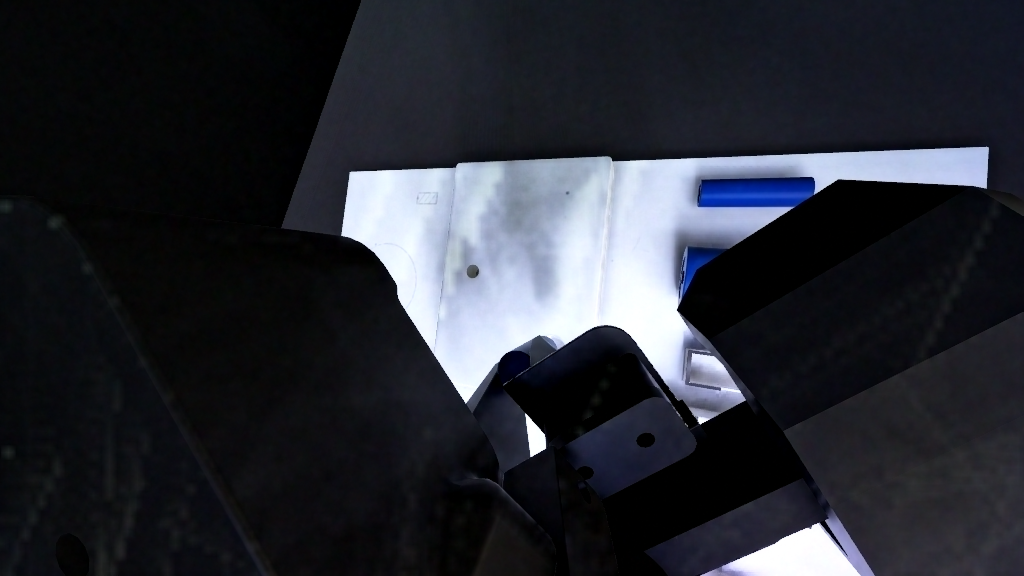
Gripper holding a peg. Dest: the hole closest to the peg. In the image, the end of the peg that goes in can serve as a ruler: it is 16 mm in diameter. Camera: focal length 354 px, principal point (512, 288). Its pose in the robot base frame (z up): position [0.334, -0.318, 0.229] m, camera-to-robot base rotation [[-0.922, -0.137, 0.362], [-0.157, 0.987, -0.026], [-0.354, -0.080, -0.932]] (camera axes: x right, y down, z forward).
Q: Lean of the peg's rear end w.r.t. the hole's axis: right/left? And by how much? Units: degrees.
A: 4 degrees right

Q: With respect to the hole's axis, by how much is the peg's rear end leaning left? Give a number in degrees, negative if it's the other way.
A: -4

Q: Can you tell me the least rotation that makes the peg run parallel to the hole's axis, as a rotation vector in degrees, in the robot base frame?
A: [4, 4, 0]

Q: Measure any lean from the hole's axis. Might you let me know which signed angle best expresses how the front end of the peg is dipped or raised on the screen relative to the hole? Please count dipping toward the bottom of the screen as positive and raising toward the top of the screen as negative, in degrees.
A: -4°

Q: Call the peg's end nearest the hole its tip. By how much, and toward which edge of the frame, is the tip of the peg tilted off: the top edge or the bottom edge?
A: 4° toward the top edge

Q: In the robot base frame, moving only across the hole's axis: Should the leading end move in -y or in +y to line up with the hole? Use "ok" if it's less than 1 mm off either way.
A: +y

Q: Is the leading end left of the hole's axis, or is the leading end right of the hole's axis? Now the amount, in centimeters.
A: 0.3 cm right

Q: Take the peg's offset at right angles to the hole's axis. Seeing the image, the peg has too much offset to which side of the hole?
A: The right

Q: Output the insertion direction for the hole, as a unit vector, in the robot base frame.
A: [0.00, 0.00, -1.00]

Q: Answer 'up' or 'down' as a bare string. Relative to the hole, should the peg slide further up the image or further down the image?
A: down

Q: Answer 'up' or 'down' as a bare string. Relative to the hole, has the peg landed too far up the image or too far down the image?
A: up

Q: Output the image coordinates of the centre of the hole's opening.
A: (551, 349)

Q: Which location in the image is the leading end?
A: (542, 351)

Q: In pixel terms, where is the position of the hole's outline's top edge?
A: (551, 335)

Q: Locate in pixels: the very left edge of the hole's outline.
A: (538, 349)

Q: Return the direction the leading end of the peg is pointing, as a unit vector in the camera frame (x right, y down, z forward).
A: [0.29, 0.01, 0.96]

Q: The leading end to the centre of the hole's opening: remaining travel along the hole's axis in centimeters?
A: 3.0 cm

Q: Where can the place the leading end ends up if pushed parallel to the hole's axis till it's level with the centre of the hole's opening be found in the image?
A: (556, 346)

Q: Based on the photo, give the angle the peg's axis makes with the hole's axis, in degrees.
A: 6
